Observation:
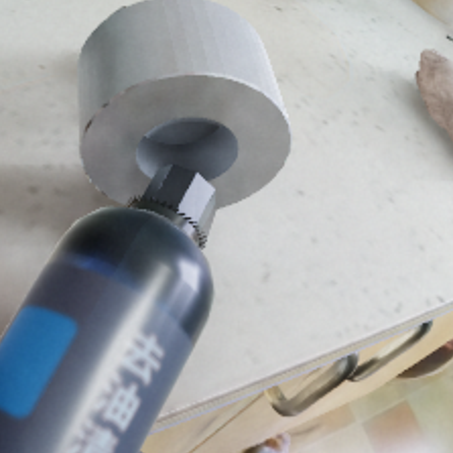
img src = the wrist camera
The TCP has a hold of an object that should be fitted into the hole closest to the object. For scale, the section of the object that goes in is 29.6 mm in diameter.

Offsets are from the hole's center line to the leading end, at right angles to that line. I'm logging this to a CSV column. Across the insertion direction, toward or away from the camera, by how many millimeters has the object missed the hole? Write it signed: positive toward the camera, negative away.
-9
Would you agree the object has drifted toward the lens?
No
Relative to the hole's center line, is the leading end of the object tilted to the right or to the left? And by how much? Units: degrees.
31.7 degrees right
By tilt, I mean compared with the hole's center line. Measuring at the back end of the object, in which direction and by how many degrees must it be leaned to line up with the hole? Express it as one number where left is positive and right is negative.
-31.7°
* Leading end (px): (186, 186)
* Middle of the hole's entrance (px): (187, 153)
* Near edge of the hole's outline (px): (181, 117)
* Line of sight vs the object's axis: 59.4 degrees
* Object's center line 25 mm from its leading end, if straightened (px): (196, 252)
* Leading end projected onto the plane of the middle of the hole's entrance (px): (184, 172)
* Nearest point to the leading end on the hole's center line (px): (189, 167)
